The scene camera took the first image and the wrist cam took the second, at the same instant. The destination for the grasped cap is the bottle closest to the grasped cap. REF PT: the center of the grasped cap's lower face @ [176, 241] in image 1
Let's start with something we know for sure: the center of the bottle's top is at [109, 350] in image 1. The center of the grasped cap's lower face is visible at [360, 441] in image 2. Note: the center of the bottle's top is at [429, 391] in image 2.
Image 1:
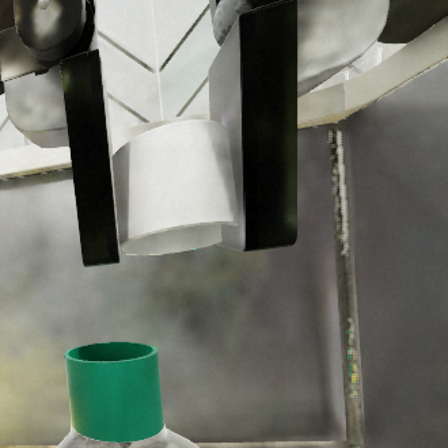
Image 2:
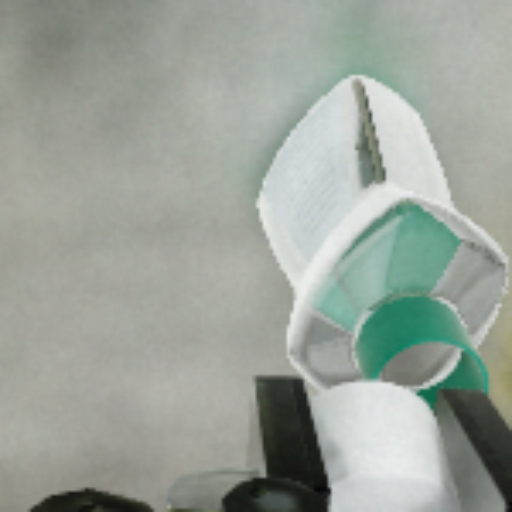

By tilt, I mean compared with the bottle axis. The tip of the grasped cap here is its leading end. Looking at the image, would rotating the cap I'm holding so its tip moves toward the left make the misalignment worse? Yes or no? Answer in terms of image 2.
No
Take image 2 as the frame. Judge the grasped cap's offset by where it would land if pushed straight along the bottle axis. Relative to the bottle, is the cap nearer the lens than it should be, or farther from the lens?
Nearer
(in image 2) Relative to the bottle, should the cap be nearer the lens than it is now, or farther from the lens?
Farther
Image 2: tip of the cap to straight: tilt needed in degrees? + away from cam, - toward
+9°
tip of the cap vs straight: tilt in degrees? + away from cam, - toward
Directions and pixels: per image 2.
-9°
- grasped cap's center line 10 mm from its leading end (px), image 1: [170, 193]
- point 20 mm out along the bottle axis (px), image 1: [100, 262]
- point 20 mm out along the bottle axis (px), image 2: [455, 457]
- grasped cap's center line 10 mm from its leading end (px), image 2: [370, 489]
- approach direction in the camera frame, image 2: [-0.02, -0.40, 0.91]
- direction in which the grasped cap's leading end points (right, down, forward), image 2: [-0.03, -0.55, 0.83]
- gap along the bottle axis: 0.0222 m
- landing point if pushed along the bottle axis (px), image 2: [341, 369]
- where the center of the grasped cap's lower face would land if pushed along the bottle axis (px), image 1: [185, 351]
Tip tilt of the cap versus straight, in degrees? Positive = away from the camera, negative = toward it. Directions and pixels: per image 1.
-10°
